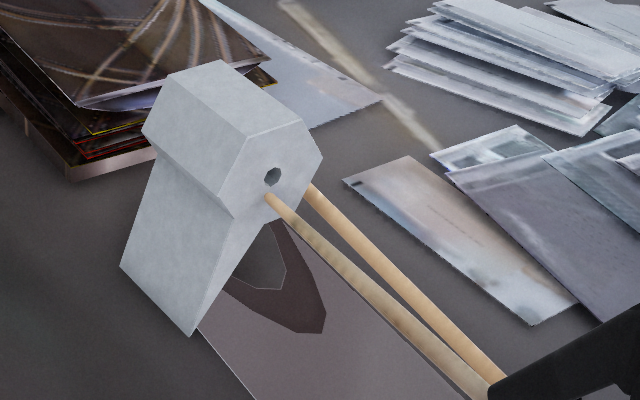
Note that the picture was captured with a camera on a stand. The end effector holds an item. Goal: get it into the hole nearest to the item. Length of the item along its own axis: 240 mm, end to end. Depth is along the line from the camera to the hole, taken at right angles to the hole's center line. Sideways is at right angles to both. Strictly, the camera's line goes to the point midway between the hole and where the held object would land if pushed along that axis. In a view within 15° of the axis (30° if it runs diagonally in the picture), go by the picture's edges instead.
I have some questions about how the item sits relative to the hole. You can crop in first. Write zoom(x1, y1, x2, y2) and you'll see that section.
zoom(210, 140, 330, 260)
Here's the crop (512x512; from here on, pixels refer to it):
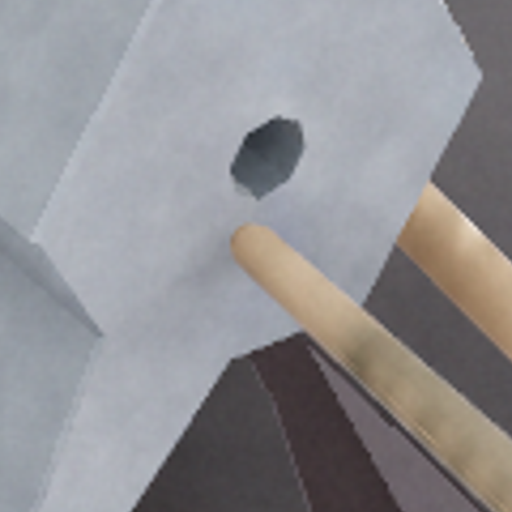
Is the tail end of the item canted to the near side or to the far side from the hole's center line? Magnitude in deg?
3° to the near side
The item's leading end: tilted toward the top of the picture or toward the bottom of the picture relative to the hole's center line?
up
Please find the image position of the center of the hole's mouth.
(267, 157)
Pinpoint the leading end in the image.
(243, 237)
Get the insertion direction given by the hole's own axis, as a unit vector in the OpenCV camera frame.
[-0.62, -0.49, 0.61]
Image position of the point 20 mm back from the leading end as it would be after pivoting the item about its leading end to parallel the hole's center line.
(429, 390)
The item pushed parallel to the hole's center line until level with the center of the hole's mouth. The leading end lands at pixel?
(229, 226)
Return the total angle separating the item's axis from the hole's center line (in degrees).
4
